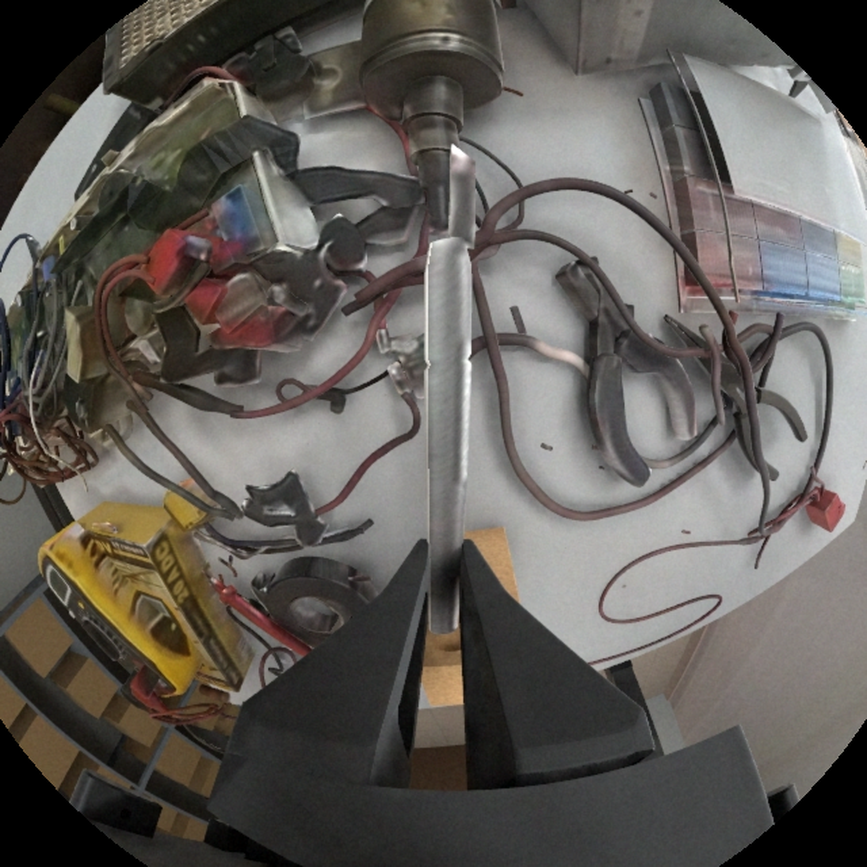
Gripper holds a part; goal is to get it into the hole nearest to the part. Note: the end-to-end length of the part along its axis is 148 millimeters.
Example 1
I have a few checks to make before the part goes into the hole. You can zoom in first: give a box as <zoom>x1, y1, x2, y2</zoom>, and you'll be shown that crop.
<zoom>370, 540, 510, 680</zoom>
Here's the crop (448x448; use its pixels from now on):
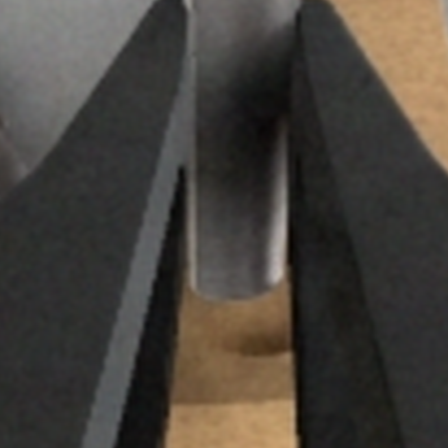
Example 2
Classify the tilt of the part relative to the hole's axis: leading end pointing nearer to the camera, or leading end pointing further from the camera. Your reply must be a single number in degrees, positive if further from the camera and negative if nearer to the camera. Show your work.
If it were straight, the part would be seen about 39° from end-on
It's seen about 33° from end-on
Its back end leans 39 - 33 = 6° nearer to the camera, so its leading end points further from the camera
Answer: 6
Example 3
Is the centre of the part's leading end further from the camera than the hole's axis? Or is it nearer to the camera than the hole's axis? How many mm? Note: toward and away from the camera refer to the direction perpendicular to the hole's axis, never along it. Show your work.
Leading end at [232, 289], hole at [264, 323]
Gap along the axis ≈ 6.5 mm
Pushed straight in, it lands at [239, 321]
Its miss has a component of 7.3 px further from the camera
Scale that way ≈ 6.26 px/mm
Offset = 7.3 / 6.26 = 1.2 mm
Answer: 1.2 mm further
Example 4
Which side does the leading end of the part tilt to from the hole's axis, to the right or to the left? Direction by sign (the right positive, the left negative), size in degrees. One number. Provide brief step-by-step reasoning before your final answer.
Leading end at [232, 289]
30 mm back along its center line: [236, 129]
If it were straight, that would be at [192, 111]
The difference has a component of 39.4 px to the right
At about 9.95 px/mm, that's 39.4 / 9.95 = 4.0 mm
Its back end leans asin(4.0 / 30) = 8° that way, so its leading end points to the left
Answer: -8
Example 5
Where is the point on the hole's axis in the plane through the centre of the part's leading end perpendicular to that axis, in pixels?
[257, 292]
